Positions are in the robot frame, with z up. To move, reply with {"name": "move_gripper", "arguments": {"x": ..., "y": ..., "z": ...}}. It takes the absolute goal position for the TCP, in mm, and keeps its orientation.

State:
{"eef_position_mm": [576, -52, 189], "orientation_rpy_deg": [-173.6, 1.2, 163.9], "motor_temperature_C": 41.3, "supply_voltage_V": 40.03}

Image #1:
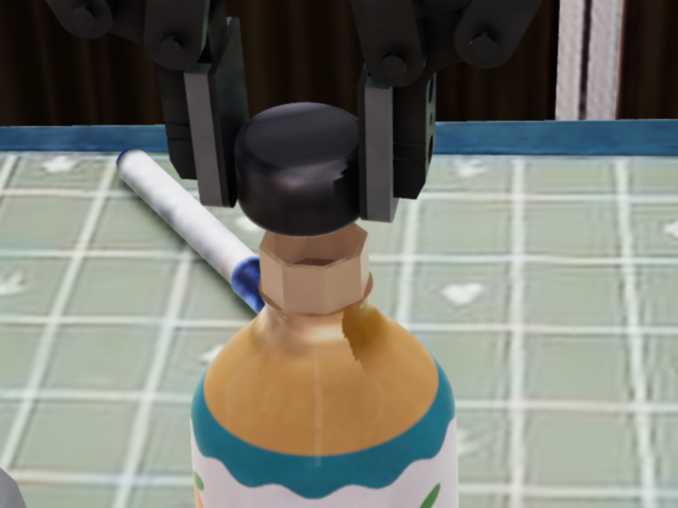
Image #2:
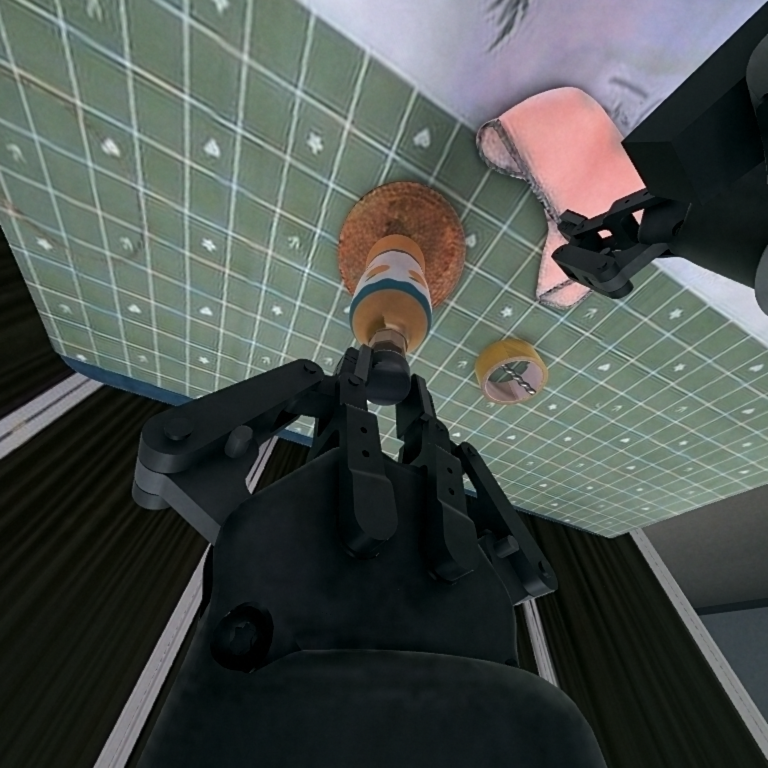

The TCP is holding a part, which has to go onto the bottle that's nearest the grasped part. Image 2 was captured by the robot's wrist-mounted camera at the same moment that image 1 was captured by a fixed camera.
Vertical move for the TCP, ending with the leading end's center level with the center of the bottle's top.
{"name": "move_gripper", "arguments": {"x": 576, "y": -52, "z": 182}}
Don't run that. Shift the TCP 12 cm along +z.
{"name": "move_gripper", "arguments": {"x": 576, "y": -52, "z": 309}}
